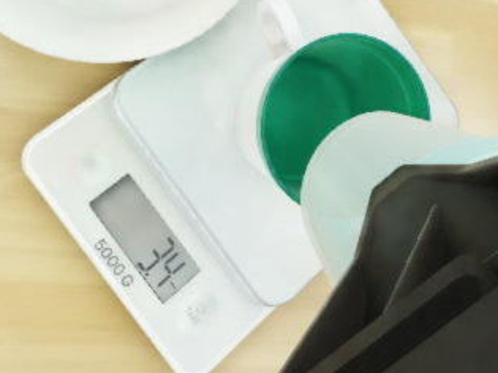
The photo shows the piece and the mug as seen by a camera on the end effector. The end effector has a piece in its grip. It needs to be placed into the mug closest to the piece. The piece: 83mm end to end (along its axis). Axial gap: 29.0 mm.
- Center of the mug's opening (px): (350, 122)
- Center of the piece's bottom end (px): (371, 185)
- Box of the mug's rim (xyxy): [266, 36, 427, 213]
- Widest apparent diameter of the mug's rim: 178 px
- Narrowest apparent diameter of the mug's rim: 162 px
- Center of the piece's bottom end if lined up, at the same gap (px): (375, 125)
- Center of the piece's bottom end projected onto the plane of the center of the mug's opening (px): (346, 176)

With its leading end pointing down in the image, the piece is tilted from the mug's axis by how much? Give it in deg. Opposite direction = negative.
-11

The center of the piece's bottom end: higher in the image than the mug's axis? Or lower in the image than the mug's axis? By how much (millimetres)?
21 mm lower

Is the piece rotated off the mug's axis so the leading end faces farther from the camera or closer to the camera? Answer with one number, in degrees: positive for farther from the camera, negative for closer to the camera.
-7

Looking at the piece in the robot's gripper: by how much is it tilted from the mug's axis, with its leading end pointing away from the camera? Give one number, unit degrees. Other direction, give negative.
-7
